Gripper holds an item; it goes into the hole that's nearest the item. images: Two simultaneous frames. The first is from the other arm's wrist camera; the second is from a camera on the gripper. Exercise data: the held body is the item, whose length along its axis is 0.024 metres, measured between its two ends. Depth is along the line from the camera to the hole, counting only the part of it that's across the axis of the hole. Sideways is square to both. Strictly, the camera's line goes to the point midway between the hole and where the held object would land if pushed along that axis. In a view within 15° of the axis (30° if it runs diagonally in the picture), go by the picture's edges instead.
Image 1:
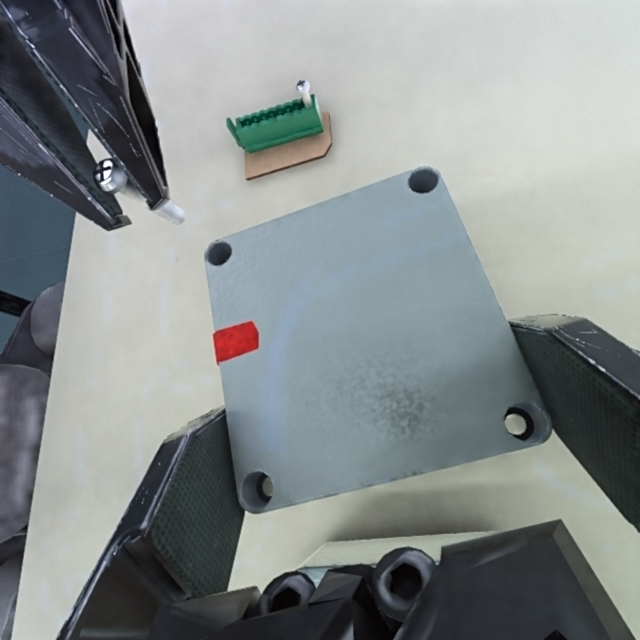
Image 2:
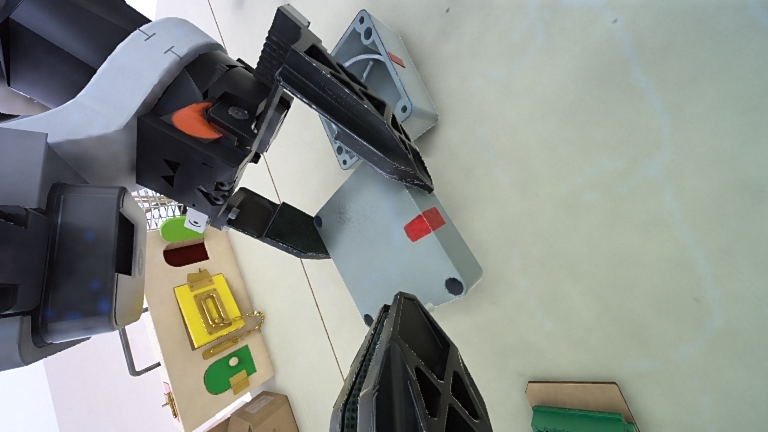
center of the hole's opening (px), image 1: (219, 253)
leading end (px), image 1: (180, 217)
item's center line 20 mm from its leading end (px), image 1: (117, 180)
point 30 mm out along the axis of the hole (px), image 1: (155, 194)
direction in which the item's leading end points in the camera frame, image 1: [0.29, 0.13, 0.95]
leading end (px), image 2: (430, 307)
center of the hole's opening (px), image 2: (453, 286)
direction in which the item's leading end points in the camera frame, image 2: [0.63, 0.00, 0.78]
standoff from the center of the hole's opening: 21 mm
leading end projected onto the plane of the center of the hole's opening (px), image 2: (452, 285)
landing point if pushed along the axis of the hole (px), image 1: (220, 254)
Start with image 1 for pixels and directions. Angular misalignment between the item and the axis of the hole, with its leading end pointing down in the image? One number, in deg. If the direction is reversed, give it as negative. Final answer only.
-8.2
